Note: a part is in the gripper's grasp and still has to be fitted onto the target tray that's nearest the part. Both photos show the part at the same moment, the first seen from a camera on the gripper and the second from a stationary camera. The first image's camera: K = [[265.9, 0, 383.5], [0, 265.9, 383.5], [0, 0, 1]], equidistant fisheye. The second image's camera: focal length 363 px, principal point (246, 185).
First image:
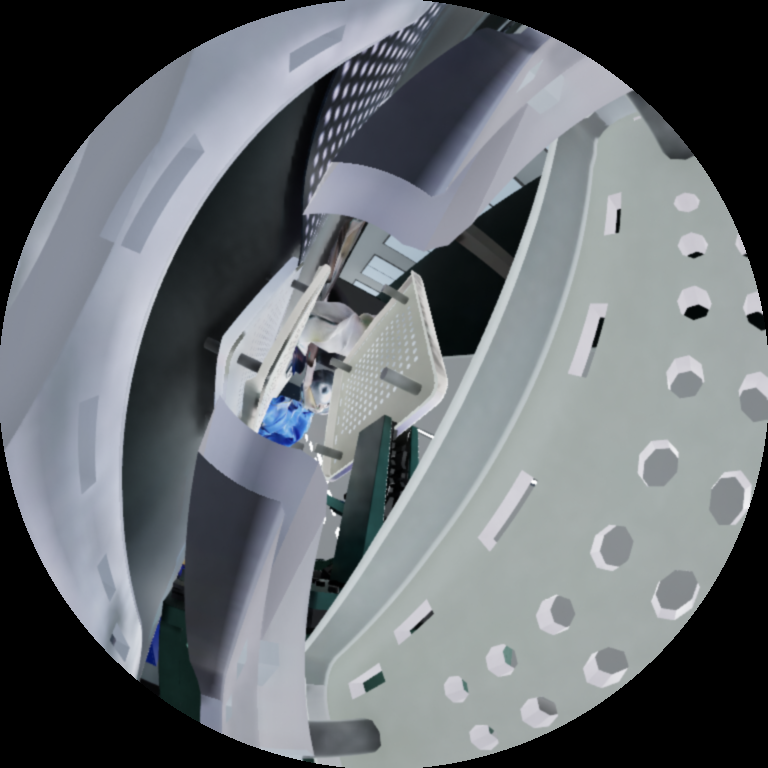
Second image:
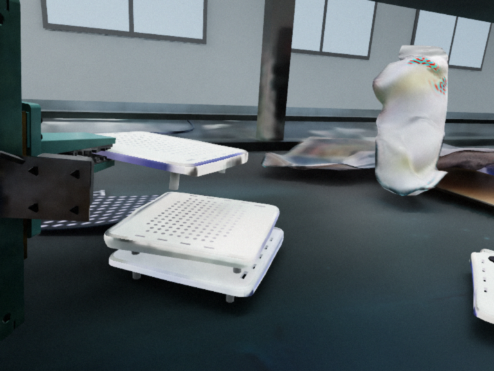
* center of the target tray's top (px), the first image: (284, 362)
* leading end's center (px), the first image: (348, 364)
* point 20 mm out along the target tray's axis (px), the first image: (308, 373)
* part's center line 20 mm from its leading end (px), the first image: (375, 377)
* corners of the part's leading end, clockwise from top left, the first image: (386, 282), (388, 374), (312, 453), (329, 360)
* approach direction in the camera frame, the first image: [-0.86, -0.40, -0.32]
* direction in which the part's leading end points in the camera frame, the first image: [-0.83, -0.38, -0.41]
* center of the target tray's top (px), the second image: (201, 217)
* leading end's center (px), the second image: (157, 170)
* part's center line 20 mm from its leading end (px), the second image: (159, 145)
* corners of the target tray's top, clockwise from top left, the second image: (96, 232), (166, 189), (281, 205), (255, 259)
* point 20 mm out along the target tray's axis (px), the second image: (201, 194)
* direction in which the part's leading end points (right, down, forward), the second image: [-0.14, 0.97, 0.22]
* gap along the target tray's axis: 39.2 mm
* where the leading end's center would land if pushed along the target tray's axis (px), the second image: (157, 214)
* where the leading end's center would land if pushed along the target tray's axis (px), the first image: (293, 338)
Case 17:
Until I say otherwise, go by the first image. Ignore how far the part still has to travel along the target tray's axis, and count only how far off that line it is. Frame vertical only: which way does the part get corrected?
Toward the bottom
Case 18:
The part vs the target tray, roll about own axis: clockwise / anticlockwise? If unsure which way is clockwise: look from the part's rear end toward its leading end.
clockwise
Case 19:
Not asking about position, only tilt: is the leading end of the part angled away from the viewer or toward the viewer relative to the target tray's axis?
toward
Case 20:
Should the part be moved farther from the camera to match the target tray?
Yes
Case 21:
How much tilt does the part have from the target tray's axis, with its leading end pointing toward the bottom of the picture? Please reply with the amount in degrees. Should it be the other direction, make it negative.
1
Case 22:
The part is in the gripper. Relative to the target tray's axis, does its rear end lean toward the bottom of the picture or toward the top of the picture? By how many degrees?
up, 1 degree
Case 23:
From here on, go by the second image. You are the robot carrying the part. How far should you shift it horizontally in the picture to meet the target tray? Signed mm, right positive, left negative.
+36.5 mm
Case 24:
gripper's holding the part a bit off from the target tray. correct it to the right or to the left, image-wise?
to the right
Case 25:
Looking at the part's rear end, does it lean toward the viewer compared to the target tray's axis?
no
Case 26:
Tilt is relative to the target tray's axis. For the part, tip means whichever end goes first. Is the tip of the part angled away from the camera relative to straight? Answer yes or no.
no
